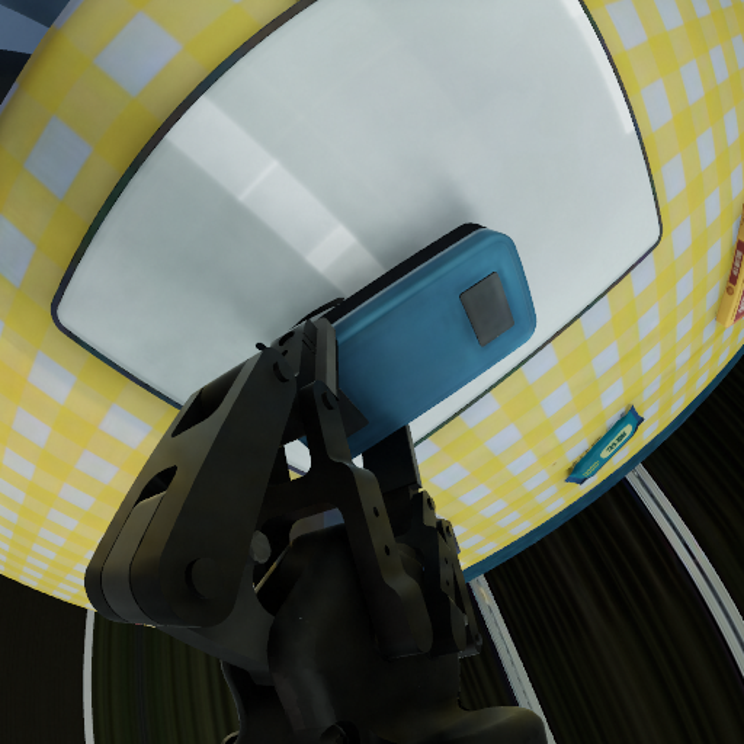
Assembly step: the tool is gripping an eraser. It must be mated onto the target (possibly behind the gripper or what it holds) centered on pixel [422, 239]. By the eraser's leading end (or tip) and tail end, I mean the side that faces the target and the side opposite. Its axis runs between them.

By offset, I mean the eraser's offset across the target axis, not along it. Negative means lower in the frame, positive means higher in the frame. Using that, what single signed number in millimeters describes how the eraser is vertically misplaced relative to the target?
-34 mm

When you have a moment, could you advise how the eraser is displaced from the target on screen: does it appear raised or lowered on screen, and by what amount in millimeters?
Lowered, 34 mm

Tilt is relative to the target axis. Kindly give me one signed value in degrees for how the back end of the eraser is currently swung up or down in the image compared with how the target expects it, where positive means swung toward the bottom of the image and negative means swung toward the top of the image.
-4°

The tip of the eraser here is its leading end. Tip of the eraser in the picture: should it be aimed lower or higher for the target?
higher

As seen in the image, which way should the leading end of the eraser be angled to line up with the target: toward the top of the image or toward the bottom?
top

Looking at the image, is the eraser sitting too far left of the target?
Yes

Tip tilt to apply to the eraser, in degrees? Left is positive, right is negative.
-3°

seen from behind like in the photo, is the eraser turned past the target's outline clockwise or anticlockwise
clockwise
